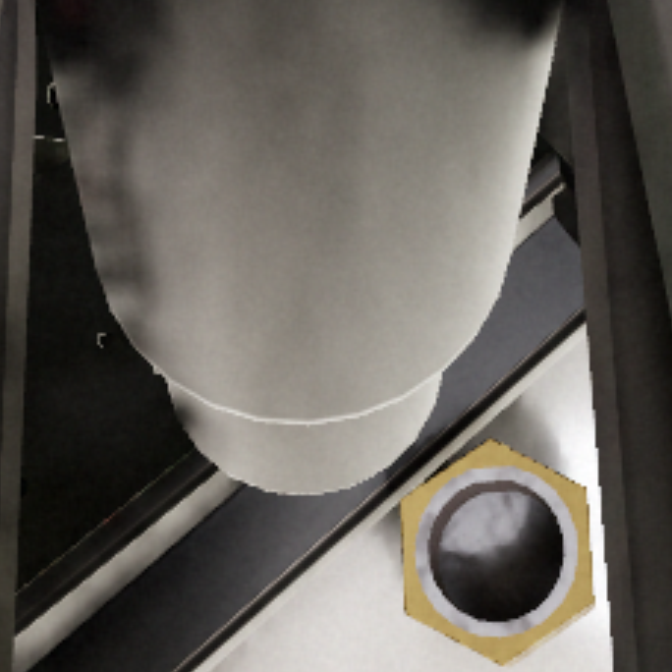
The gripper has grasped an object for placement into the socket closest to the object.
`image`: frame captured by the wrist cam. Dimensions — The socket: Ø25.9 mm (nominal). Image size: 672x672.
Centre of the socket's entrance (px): x=496, y=550
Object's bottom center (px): x=305, y=358
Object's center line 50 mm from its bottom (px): x=303, y=125
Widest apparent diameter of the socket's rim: 142 px
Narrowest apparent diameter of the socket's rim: 136 px
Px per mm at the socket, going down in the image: 5.5
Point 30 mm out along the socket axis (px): x=489, y=542
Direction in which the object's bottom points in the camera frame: [-0.07, 0.50, 0.86]
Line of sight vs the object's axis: 16°
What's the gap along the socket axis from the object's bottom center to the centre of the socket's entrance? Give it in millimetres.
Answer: Unclear when looking along the axis: roughly 286 to 339 mm. A side view would help.
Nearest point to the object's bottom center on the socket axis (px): x=329, y=358
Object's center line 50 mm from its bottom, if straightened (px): x=212, y=260
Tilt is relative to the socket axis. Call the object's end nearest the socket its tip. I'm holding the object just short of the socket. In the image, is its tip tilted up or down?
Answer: Down
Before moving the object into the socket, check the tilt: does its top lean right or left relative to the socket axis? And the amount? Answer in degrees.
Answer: Right, 6°
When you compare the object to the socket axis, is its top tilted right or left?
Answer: Right
